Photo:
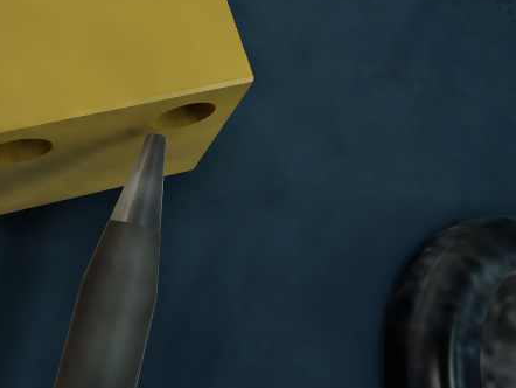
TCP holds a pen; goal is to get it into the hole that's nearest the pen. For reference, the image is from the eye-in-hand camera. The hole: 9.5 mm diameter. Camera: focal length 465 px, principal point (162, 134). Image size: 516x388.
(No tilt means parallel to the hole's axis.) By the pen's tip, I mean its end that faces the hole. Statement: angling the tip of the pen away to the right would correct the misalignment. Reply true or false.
false
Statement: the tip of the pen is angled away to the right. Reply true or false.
true
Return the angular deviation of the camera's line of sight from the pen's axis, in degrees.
71.8
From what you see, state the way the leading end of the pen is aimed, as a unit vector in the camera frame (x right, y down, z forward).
[0.22, -0.92, 0.32]
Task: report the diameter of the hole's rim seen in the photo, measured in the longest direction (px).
66
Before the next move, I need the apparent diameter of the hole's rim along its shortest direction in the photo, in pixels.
21
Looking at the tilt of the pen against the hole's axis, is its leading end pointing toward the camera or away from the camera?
Away
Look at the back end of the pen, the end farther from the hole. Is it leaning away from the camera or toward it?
Toward it
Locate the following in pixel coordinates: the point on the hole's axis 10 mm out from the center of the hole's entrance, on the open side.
(203, 183)
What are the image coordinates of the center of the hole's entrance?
(184, 116)
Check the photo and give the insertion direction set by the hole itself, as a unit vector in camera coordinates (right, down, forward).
[-0.25, -0.92, 0.29]
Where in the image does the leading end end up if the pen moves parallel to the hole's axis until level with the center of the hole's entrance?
(153, 124)
